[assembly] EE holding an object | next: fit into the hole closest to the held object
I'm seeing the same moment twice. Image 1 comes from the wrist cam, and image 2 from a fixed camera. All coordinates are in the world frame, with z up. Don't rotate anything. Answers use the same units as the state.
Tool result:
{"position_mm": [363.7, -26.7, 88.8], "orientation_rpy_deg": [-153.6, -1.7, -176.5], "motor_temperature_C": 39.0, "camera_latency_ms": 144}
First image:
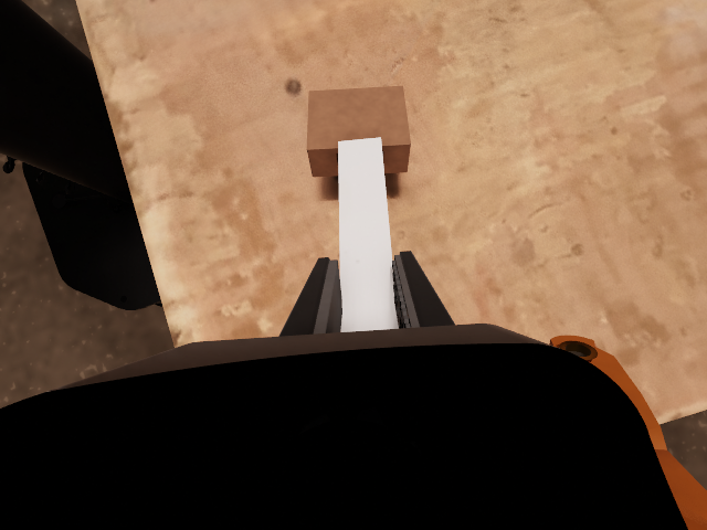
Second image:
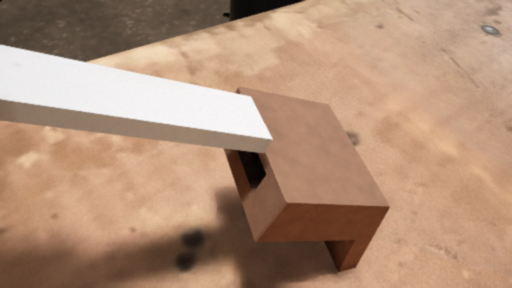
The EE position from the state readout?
[363.7, -26.7, 88.8]

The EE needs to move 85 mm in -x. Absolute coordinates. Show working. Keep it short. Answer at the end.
Now at [363.7, -26.7, 88.8]
Move by [-85.0, 0.0, 0.0]
x: 363.7 - 85.0 = 278.7
y: -26.7 + 0.0 = -26.7
z: 88.8 + 0.0 = 88.8
So: [278.7, -26.7, 88.8]
